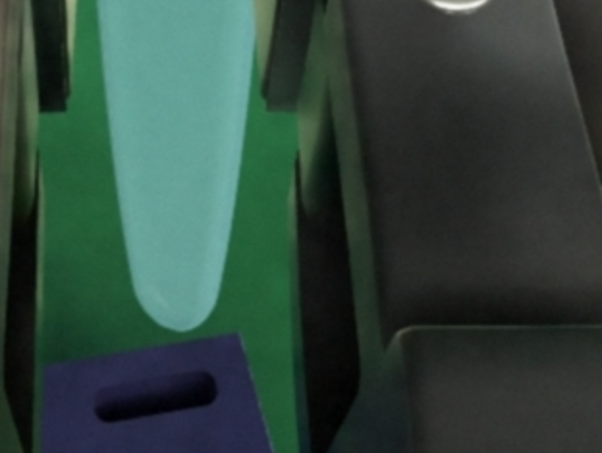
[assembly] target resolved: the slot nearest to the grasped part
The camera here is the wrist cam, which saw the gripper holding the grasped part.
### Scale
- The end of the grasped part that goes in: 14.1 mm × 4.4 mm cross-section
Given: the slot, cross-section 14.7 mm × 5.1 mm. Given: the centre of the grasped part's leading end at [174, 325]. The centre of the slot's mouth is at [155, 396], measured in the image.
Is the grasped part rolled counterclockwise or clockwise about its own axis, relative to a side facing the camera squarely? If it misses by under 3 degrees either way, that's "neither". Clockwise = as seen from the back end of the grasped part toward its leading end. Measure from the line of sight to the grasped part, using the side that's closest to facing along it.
clockwise

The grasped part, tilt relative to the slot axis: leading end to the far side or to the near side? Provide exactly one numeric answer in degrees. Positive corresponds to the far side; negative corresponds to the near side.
-11

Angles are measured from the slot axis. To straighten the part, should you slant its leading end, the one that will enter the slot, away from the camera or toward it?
away

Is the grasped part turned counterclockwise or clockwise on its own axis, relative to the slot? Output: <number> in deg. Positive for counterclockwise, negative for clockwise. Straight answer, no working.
-37

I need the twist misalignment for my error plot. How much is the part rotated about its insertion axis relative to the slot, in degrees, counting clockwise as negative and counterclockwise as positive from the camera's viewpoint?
-37°

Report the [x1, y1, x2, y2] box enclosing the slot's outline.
[93, 371, 217, 421]

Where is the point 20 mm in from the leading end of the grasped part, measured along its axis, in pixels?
[175, 178]

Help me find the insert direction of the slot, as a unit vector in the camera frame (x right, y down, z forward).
[-0.04, 0.72, 0.70]

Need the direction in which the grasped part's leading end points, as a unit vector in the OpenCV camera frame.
[-0.04, 0.84, 0.55]

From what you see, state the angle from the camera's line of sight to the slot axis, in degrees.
34

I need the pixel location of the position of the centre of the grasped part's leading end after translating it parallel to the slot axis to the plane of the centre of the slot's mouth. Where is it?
[175, 393]
